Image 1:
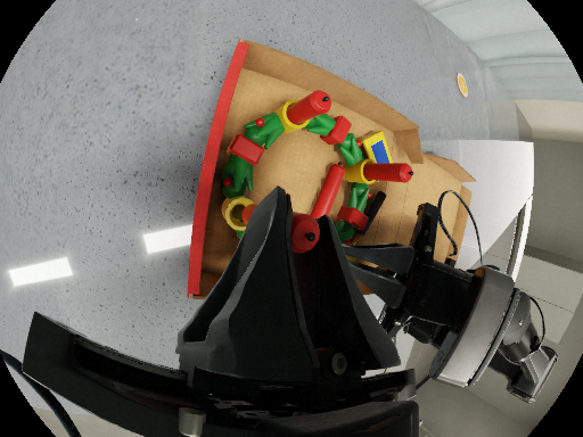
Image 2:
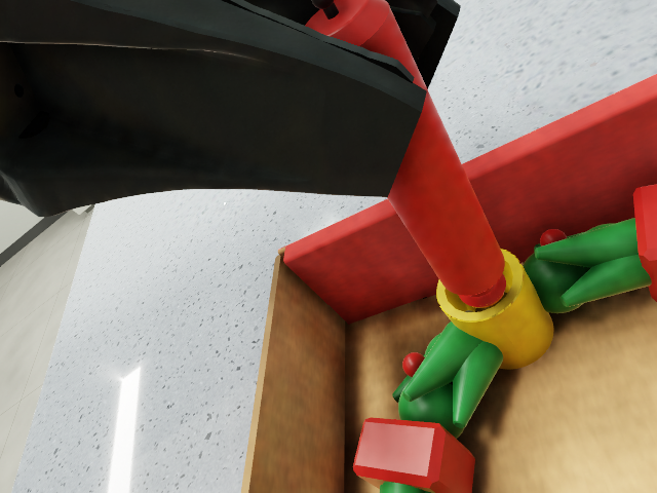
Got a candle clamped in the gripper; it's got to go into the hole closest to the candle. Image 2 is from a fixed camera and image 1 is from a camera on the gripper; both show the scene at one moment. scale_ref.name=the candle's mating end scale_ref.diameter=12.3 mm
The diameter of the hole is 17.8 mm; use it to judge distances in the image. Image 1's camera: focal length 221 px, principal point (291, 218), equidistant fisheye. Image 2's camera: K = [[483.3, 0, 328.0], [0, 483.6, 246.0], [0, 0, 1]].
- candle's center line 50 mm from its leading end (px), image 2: (407, 150)
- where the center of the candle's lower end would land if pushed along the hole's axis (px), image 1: (248, 213)
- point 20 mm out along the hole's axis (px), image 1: (248, 219)
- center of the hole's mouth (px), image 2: (477, 282)
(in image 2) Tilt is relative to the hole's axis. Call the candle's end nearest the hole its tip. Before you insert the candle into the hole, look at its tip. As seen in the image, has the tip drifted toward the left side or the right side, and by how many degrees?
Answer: The left side, 3 degrees
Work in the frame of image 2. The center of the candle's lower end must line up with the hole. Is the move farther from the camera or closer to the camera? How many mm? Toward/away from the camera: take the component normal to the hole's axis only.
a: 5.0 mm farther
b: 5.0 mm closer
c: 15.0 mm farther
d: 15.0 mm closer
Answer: a
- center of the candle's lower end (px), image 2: (483, 289)
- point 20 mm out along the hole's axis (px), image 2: (447, 237)
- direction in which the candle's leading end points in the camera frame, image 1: [-0.45, -0.12, 0.88]
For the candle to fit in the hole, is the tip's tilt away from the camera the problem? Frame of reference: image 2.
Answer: Yes
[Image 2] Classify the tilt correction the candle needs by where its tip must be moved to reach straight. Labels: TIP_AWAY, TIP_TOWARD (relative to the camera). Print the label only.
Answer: TIP_TOWARD
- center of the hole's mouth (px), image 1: (242, 214)
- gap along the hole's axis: 2.4 mm
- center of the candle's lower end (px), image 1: (249, 213)
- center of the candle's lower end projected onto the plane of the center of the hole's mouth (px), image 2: (486, 294)
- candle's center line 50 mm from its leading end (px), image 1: (277, 224)
